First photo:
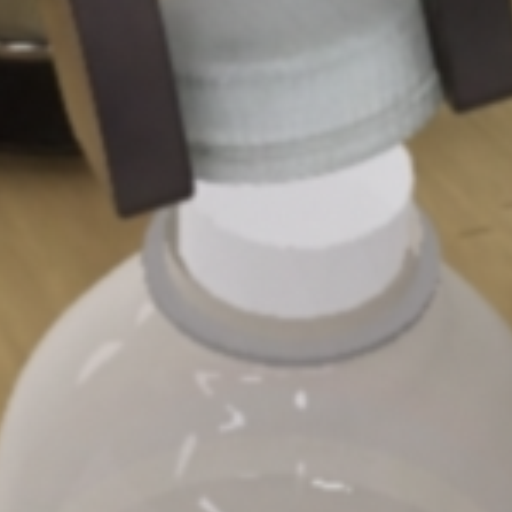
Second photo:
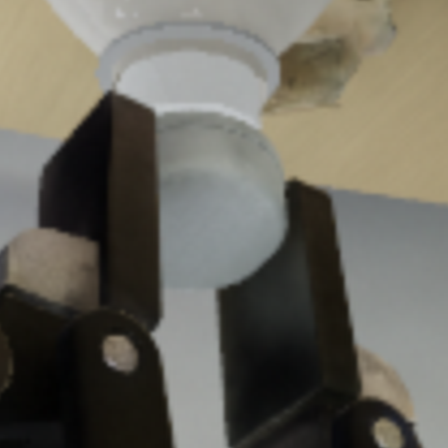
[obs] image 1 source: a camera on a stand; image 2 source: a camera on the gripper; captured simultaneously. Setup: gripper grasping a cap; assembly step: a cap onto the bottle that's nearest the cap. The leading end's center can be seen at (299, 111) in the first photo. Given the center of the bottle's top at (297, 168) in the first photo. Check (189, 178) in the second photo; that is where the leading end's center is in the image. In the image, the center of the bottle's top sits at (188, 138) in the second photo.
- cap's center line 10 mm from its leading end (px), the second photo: (193, 228)
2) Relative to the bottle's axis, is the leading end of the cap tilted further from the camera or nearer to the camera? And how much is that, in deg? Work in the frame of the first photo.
nearer, 13 deg
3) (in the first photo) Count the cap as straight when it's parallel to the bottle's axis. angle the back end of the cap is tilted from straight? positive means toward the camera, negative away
-13°
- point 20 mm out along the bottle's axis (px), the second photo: (191, 259)
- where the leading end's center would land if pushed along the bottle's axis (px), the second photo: (189, 137)
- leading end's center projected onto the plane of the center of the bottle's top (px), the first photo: (296, 168)
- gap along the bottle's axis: 7.0 mm
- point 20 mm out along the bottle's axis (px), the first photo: (305, 1)
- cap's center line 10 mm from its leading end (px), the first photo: (278, 16)
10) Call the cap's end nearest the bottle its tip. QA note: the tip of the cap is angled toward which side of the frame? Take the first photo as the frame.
Right
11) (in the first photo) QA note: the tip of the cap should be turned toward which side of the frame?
Left
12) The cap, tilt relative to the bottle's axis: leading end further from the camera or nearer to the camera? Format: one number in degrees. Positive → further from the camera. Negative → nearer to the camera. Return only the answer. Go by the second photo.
19
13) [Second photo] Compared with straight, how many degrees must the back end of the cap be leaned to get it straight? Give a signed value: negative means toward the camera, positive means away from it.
+19°
